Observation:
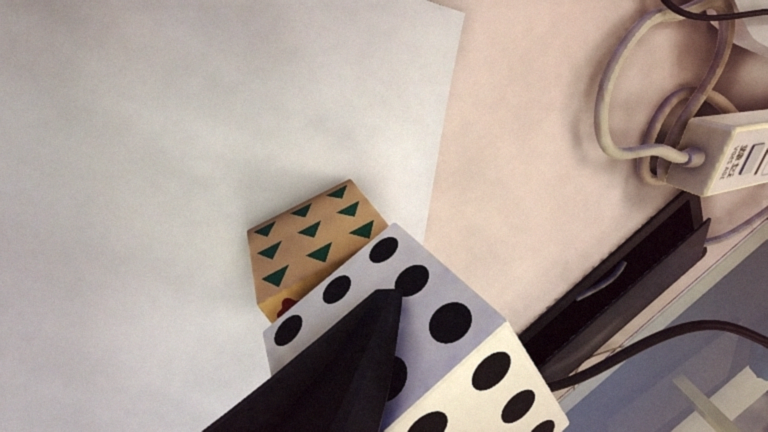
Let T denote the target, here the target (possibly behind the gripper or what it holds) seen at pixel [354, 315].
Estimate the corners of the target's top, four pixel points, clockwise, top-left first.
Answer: (255, 305), (394, 231), (431, 322), (320, 387)
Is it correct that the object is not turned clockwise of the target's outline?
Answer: Yes
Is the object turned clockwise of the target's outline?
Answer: No.
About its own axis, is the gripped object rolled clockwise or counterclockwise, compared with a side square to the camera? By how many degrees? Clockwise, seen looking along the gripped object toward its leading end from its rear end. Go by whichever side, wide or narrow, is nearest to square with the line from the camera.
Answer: counterclockwise, 9°
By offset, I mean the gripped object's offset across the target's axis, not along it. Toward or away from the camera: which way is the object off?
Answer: Toward the camera
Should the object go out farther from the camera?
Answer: Yes
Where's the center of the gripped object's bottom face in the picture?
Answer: (372, 320)
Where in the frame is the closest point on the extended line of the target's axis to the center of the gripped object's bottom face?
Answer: (365, 338)
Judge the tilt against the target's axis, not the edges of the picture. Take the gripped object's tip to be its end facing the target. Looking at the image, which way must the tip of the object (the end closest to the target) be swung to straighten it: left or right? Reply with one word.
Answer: right
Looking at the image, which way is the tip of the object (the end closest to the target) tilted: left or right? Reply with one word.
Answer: left
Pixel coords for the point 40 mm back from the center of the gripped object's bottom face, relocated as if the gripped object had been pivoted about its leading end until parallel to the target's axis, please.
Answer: (420, 413)
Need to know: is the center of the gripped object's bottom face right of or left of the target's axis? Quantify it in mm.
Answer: right, 5.5 mm
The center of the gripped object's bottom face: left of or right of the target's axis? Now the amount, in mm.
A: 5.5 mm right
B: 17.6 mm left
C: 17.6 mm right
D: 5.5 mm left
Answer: A
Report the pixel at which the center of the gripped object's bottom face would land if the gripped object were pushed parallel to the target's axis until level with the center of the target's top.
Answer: (361, 297)
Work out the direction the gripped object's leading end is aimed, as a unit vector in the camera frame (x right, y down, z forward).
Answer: [-0.40, -0.36, 0.84]
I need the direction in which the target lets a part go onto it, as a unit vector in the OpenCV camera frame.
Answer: [-0.37, -0.44, 0.82]
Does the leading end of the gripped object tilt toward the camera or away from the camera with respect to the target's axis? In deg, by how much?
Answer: away, 4°
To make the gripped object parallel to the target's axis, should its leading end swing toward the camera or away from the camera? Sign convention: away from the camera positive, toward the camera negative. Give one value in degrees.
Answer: -4
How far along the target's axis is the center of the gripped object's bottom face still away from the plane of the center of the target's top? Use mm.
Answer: 13.6 mm
